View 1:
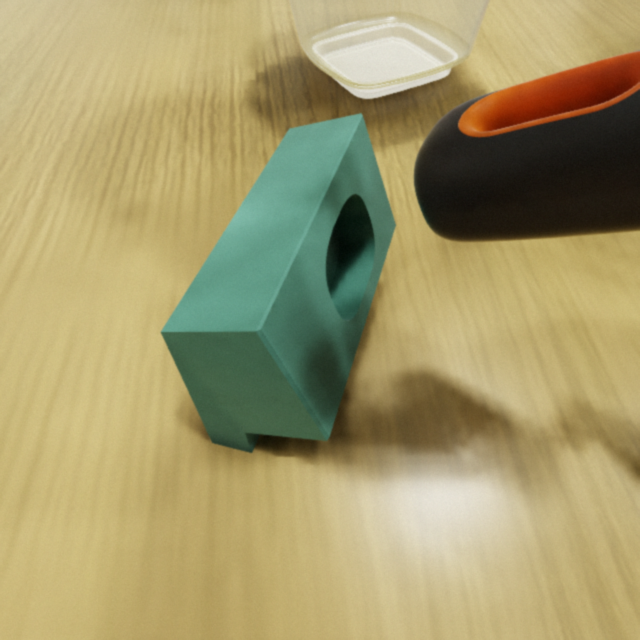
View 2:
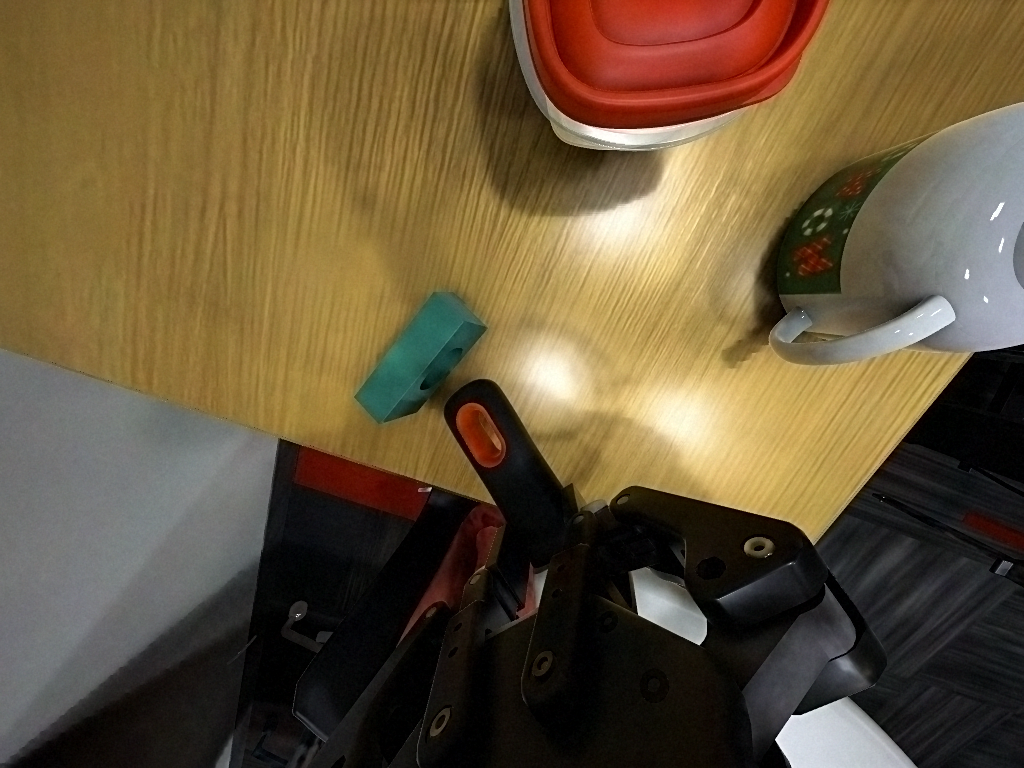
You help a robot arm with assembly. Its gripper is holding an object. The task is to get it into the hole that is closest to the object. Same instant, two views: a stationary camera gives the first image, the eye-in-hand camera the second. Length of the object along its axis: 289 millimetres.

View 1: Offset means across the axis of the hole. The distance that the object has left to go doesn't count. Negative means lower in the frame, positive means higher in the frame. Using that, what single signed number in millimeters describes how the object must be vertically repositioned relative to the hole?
-19.2 mm
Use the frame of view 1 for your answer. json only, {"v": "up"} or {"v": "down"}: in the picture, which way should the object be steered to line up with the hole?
{"v": "down"}
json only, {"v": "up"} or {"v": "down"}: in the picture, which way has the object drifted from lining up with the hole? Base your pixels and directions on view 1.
{"v": "up"}
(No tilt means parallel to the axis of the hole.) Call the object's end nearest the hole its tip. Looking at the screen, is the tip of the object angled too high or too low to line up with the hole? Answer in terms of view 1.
Too high
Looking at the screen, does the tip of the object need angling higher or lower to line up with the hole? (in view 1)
Lower
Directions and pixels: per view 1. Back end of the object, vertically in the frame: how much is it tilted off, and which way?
3°, down
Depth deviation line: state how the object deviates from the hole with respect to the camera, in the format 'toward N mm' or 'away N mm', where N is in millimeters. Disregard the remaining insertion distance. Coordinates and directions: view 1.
toward 3.9 mm
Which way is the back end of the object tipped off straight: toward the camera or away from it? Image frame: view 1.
The back end is tipped toward the camera.
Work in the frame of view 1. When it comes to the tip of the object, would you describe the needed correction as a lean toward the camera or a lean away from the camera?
Toward
